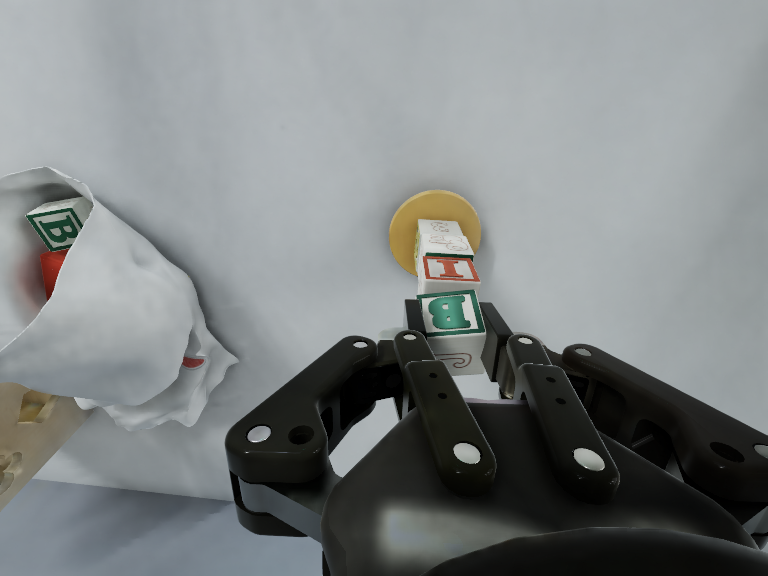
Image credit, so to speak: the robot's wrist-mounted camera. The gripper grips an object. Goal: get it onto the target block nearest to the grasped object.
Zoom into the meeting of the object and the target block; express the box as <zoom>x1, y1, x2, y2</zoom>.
<zoom>390, 260, 520, 390</zoom>
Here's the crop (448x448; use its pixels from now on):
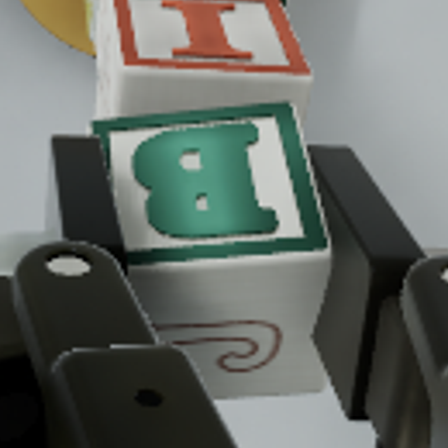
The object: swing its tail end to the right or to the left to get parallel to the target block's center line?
Right
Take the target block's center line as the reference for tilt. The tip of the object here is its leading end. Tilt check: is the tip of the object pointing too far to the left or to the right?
right
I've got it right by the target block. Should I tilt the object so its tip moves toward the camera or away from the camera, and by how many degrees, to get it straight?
Tip away from the camera, 9°
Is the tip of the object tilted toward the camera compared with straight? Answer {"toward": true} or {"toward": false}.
{"toward": true}
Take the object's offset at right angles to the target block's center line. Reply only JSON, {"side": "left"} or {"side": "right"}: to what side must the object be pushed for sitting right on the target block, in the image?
{"side": "right"}
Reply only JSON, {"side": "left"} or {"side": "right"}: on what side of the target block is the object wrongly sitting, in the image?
{"side": "left"}
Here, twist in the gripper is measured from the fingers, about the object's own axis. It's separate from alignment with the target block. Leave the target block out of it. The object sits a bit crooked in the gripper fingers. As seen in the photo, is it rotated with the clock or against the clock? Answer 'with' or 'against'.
against
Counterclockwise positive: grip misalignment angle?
+10°
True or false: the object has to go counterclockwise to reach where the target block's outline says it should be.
False.
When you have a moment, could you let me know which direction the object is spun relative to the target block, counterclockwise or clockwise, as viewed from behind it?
Counterclockwise
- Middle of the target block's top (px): [204, 154]
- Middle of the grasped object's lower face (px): [193, 180]
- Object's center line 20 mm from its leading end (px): [208, 279]
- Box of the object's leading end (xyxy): [86, 96, 294, 254]
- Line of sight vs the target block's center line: 34 degrees
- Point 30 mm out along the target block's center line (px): [233, 274]
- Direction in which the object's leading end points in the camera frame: [0.03, -0.64, 0.77]
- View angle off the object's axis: 45 degrees
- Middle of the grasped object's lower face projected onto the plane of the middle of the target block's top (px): [188, 156]
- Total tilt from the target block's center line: 10 degrees
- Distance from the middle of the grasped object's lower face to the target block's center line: 2.7 mm
